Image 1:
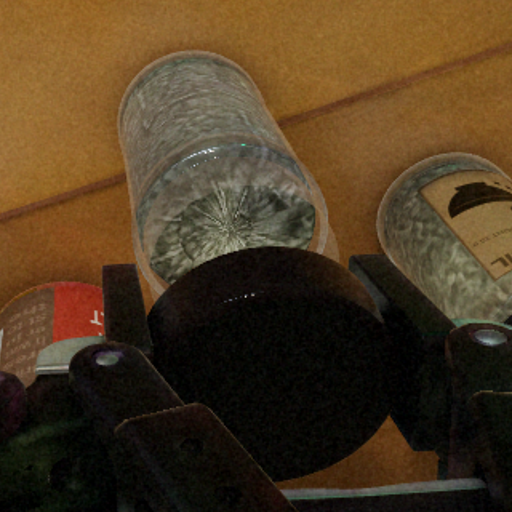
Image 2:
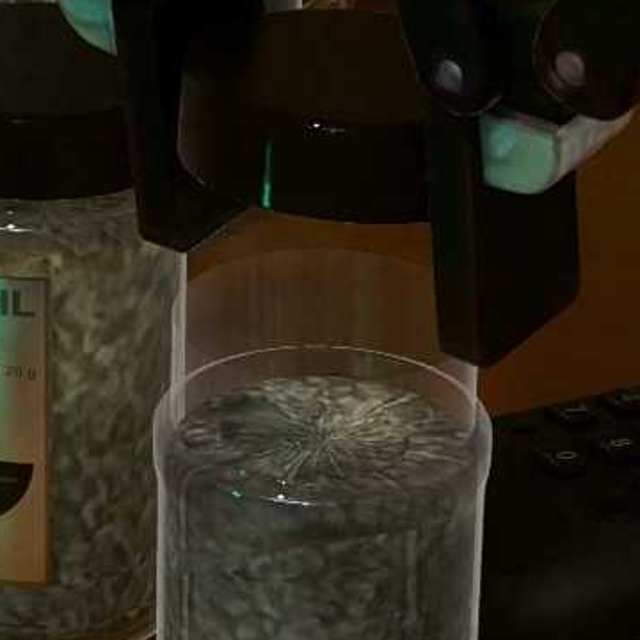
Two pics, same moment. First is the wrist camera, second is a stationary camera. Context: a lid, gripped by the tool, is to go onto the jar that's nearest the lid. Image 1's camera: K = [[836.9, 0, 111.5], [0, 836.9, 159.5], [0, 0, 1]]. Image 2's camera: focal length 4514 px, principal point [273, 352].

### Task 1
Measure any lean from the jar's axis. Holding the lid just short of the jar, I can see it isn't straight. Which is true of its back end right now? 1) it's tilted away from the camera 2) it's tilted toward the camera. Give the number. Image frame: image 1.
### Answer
1
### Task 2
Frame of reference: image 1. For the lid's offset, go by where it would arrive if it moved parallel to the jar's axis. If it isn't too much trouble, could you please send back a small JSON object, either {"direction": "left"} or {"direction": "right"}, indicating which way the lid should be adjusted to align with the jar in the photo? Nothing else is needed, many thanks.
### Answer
{"direction": "right"}
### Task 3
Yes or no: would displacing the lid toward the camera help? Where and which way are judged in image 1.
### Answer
Yes
